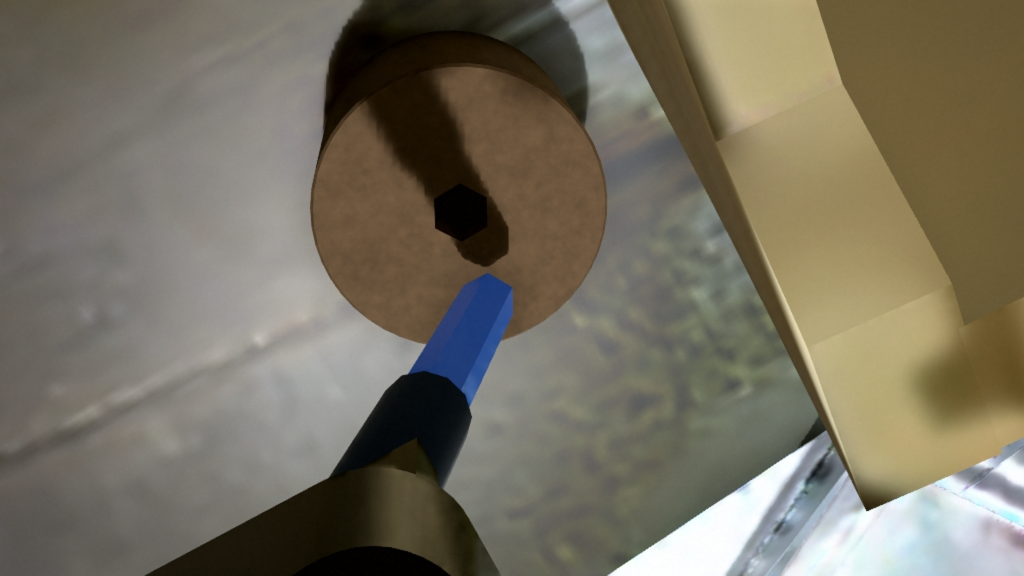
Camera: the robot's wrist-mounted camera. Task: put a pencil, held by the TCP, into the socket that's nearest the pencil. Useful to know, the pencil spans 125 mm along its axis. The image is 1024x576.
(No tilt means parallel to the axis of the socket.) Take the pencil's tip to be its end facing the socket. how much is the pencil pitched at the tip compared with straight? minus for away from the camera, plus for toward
-5°
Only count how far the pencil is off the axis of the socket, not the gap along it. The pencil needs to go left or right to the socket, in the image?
Left
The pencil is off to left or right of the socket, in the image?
Right
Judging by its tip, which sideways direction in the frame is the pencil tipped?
Right
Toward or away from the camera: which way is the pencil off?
Away from the camera
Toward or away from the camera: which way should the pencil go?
Toward the camera
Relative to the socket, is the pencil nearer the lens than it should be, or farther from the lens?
Farther
